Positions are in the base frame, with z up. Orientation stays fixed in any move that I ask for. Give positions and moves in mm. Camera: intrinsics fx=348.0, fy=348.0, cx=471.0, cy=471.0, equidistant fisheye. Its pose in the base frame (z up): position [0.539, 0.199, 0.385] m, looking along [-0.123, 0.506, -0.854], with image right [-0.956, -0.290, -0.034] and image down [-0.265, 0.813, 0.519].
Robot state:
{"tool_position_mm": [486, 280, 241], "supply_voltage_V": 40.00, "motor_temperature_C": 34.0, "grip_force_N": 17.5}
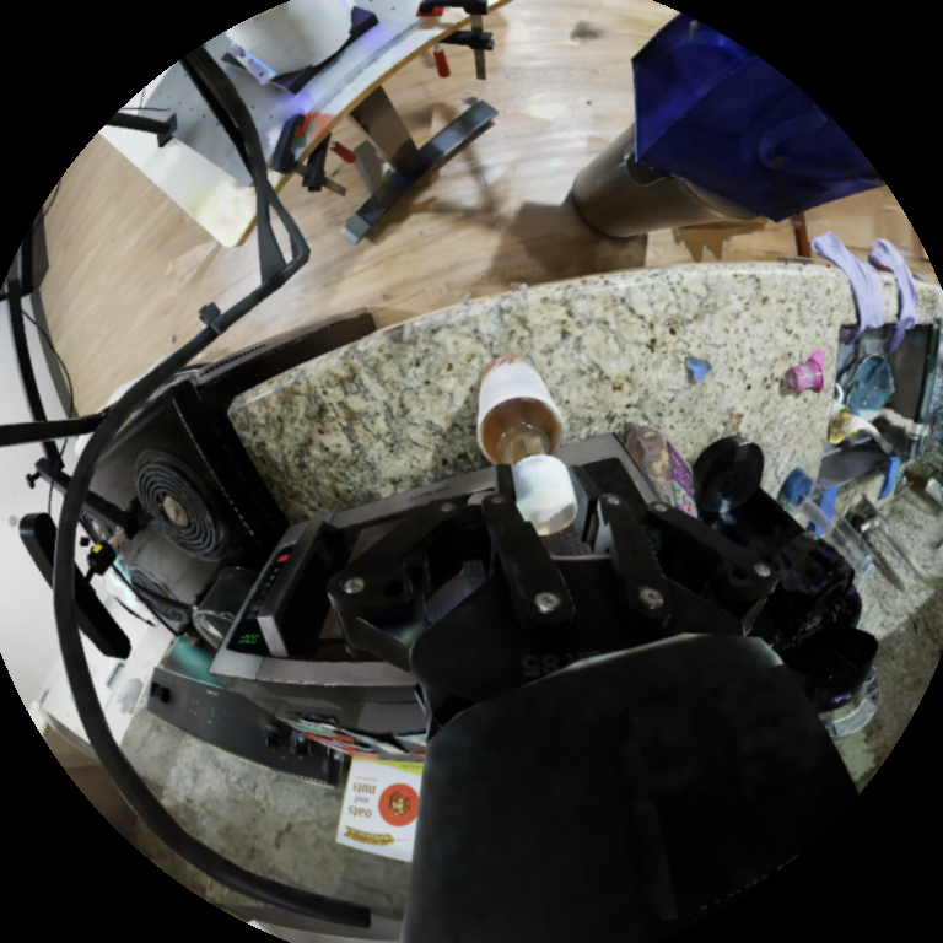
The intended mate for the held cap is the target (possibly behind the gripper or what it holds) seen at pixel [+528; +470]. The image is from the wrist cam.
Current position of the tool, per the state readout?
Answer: [486, 280, 241]
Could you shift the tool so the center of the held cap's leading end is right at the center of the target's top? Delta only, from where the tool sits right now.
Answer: [-5, 16, -37]
